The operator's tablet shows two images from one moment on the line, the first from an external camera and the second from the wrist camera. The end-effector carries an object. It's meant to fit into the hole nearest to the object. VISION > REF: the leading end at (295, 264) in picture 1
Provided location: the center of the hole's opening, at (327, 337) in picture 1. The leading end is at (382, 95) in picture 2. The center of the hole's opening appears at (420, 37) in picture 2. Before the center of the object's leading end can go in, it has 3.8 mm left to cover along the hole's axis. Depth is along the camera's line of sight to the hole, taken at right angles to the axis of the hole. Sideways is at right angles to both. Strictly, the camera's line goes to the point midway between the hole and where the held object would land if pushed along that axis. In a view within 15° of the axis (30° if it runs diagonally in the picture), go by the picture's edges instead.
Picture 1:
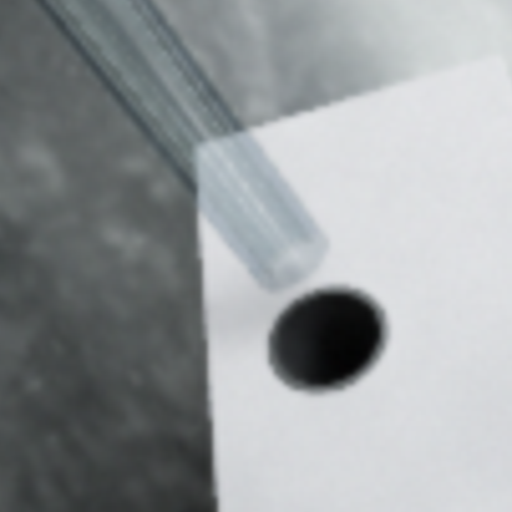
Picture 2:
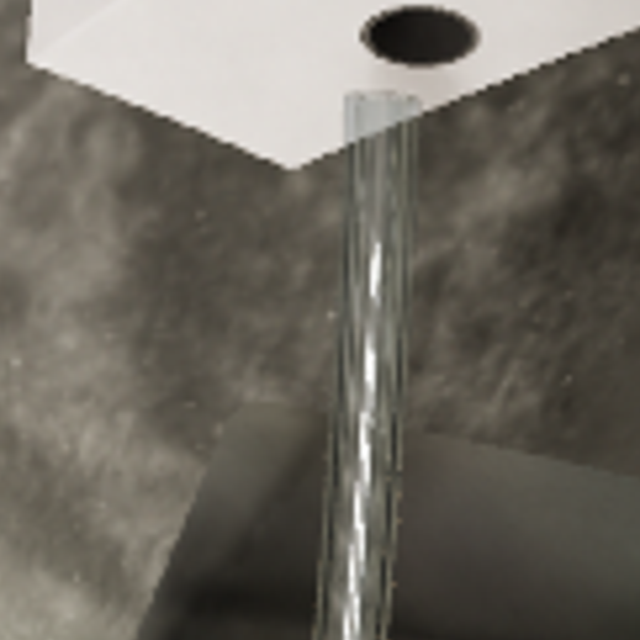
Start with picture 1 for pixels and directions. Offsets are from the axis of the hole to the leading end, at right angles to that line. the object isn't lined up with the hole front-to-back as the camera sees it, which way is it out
back, away from the camera
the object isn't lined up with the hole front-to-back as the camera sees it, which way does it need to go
forward, toward the camera
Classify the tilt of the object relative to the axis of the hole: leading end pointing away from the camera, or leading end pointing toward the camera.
toward
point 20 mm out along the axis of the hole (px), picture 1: (254, 195)
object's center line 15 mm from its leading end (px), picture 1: (199, 137)
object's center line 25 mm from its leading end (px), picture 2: (371, 344)
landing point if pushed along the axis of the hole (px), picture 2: (381, 63)
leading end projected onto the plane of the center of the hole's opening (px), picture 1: (307, 287)
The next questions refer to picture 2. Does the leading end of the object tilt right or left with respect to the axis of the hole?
right
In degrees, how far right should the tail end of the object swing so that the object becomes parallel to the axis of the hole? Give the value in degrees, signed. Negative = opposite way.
4
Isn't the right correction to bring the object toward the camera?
Yes
